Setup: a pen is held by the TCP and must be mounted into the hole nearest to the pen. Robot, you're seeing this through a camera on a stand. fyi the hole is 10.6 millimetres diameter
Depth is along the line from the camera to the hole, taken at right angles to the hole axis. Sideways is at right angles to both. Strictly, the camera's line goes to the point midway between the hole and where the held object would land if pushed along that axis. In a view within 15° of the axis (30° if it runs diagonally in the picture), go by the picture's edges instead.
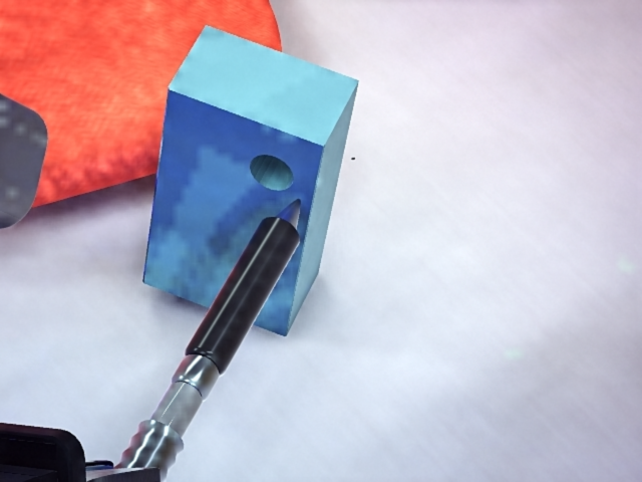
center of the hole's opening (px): (271, 172)
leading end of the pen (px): (298, 200)
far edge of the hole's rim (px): (264, 186)
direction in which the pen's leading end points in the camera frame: [0.40, -0.70, 0.60]
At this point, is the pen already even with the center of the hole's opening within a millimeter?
yes
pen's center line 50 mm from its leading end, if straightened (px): (217, 352)
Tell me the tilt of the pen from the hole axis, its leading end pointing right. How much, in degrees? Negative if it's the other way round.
+2
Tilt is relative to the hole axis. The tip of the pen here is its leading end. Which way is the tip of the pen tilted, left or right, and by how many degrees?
Right, 2 degrees
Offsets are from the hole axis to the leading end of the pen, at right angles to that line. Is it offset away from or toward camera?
Away
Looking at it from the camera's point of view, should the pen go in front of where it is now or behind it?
front
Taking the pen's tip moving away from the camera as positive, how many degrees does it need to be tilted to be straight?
5°
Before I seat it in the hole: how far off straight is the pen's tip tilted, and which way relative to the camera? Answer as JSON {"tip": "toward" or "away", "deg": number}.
{"tip": "toward", "deg": 5}
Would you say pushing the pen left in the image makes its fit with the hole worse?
No
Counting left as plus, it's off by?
-8.5 mm
